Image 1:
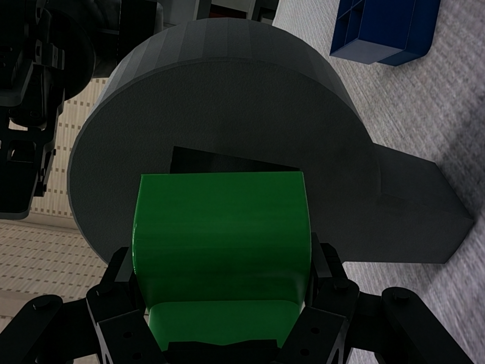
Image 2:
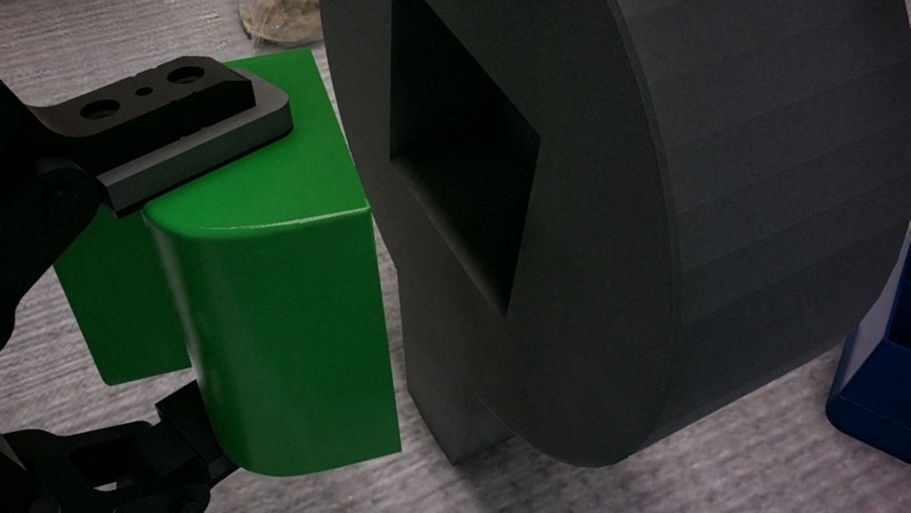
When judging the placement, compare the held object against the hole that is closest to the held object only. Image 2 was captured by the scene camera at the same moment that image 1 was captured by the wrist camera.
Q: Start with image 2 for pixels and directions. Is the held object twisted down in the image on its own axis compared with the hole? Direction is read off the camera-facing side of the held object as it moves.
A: no

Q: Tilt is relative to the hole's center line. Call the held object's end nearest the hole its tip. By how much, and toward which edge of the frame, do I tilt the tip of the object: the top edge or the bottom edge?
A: 8° toward the top edge

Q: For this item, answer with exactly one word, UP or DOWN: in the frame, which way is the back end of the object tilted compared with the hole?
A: UP

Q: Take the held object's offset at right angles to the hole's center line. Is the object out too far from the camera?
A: No

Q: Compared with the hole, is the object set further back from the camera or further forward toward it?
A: Further forward

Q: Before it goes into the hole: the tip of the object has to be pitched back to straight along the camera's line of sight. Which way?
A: Away from the lens

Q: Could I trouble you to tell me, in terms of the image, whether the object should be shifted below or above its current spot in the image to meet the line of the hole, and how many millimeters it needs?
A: Above, 12.7 mm

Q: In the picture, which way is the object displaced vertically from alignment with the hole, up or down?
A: Down
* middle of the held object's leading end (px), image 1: (224, 221)
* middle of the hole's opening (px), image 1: (225, 207)
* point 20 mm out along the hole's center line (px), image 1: (225, 233)
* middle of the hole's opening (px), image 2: (450, 151)
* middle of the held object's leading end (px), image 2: (354, 245)
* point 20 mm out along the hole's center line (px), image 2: (375, 177)
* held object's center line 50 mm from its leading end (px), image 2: (110, 297)
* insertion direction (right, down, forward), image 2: [0.87, -0.34, 0.35]
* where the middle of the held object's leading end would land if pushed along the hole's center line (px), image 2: (494, 193)
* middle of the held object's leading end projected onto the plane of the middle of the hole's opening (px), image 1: (225, 175)

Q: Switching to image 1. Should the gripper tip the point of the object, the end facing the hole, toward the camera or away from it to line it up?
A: Away from it

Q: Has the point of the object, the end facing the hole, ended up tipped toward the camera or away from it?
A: Toward the camera
